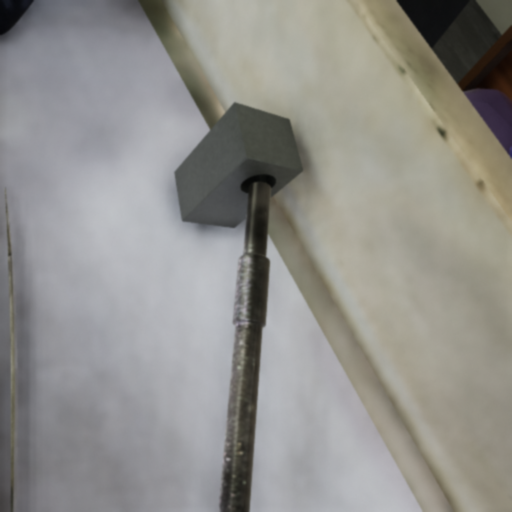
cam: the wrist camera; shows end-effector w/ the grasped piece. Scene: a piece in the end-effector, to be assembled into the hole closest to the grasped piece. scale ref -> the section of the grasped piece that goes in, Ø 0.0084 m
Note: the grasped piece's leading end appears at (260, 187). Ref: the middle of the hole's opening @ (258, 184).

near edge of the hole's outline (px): (256, 175)
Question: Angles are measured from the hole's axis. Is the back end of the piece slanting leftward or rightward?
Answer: It slants leftward.
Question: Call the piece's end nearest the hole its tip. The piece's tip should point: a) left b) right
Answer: a
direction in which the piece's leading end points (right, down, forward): [0.07, -0.92, 0.39]
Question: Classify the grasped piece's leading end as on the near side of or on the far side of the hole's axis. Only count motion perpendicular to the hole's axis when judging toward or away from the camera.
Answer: near side
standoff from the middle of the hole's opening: 3.0 mm
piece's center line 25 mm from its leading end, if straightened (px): (273, 246)
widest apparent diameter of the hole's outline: 36 px
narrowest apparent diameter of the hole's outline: 18 px
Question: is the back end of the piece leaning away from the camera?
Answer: no
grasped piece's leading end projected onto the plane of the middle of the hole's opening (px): (258, 180)
